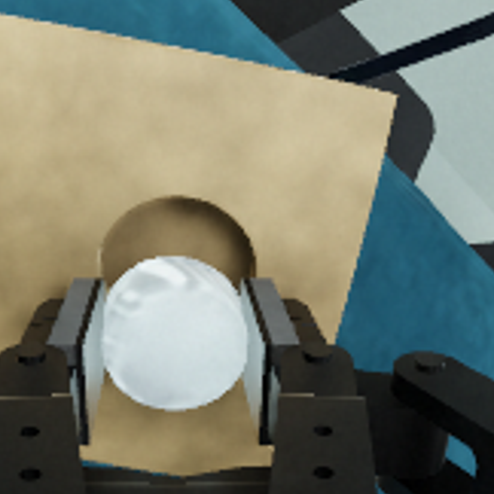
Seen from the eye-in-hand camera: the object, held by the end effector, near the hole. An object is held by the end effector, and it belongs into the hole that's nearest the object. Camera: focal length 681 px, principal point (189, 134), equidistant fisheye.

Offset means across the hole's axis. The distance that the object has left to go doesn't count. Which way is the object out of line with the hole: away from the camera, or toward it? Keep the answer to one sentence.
It is out of line away from the camera.

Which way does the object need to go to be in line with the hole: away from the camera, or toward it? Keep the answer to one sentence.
It needs to go toward the camera.

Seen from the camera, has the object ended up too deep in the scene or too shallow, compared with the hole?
Too deep
